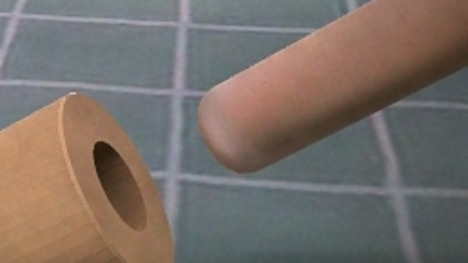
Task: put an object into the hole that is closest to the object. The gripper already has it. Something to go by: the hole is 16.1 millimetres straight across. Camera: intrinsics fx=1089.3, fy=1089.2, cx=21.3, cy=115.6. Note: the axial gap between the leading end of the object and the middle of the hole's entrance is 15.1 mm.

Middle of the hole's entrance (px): (120, 185)
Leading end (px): (214, 140)
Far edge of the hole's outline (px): (134, 178)
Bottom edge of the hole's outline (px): (143, 230)
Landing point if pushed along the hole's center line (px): (135, 179)
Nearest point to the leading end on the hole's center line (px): (202, 145)

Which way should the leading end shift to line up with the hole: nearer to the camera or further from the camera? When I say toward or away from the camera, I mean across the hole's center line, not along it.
Nearer

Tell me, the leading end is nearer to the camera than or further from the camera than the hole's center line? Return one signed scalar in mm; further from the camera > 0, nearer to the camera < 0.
8.5

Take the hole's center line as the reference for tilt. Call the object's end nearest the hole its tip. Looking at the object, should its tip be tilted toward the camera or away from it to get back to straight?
toward

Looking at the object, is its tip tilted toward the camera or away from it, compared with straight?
away
